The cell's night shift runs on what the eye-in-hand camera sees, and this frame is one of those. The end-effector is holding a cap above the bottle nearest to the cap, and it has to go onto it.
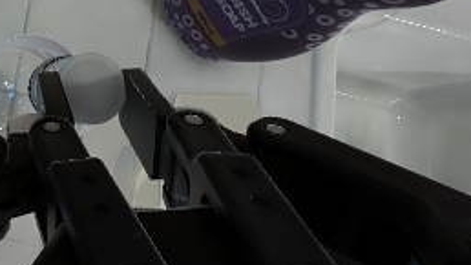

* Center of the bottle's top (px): (71, 86)
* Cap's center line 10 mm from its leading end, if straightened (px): (94, 87)
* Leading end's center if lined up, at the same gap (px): (82, 84)
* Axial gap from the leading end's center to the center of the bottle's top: 11.6 mm

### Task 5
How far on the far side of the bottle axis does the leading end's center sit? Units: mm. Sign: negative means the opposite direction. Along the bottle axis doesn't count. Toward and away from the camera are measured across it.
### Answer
0.0
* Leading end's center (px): (84, 89)
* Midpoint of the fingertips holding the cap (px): (86, 96)
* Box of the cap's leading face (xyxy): [49, 55, 118, 125]
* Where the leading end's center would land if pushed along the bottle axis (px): (73, 92)
